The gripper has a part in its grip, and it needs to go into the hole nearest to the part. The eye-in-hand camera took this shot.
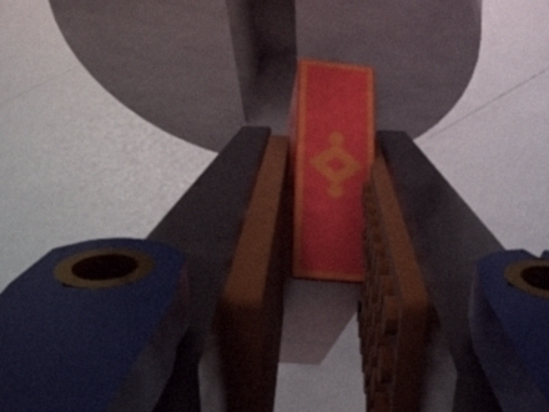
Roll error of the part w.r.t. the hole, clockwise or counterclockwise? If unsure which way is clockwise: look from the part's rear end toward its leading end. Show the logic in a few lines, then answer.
Across its leading end, its midline runs from [282, 144] to [344, 151]
Matched to the hole, that would run from [282, 147] to [345, 149]
So it's rolled about 9° clockwise
So: Clockwise
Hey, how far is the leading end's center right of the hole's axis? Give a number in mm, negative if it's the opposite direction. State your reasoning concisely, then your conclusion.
Leading end at [313, 148], hole at [264, 51]
Gap along the axis ≈ 20.6 mm
Pushed straight in, it lands at [326, 50]
Its miss has a component of 61.1 px right
Scale that way ≈ 5.62 px/mm
Offset = 61.1 / 5.62 = 10.9 mm
So: 10.9
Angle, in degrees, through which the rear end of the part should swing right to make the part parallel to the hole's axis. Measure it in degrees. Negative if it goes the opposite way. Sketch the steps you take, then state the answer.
Leading end at [313, 148]
30 mm back along its center line: [308, 320]
If it were straight, that would be at [291, 317]
The difference has a component of 18.1 px right
At about 6.65 px/mm, that's 18.1 / 6.65 = 2.7 mm
Its rear end leans asin(2.7 / 30) = 5° that way, so its leading end points left
So: -5
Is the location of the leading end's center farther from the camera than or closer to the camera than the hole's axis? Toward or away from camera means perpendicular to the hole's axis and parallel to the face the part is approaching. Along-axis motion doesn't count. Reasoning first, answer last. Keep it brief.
Leading end at [313, 148], hole at [264, 51]
Gap along the axis ≈ 20.6 mm
Pushed straight in, it lands at [326, 50]
Its miss has a component of 12.8 px closer to the camera
Scale that way ≈ 3.93 px/mm
Offset = 12.8 / 3.93 = 3.3 mm
So: Closer
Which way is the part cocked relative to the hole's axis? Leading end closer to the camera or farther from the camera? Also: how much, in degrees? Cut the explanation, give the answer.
Closer, 1 degree
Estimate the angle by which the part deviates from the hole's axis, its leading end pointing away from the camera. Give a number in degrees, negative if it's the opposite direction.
-1
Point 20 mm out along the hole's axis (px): [248, 144]
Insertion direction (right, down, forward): [0.11, -0.93, 0.36]
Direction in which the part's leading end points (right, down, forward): [0.02, -0.94, 0.33]
